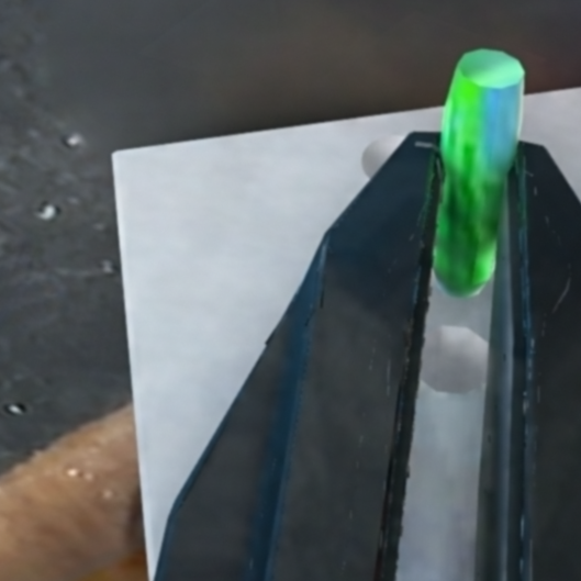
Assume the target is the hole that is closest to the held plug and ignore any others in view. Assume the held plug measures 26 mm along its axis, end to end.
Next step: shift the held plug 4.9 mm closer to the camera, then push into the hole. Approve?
No. That move goes the wrong way. Tilt the held plug's back end 10 deg closer to the camera, pivoting on its leading end. Move the held plug 4.9 mm farther from the camera. Then slide it straight in.
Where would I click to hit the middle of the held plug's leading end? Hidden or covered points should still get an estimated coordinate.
[459, 280]
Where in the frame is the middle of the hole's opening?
[453, 359]
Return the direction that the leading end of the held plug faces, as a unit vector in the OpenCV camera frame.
[-0.12, 0.79, 0.60]
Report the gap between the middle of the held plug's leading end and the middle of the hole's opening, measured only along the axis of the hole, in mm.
23.0
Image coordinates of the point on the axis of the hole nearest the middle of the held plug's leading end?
[469, 242]
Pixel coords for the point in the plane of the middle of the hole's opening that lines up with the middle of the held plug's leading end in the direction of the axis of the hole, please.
[443, 395]
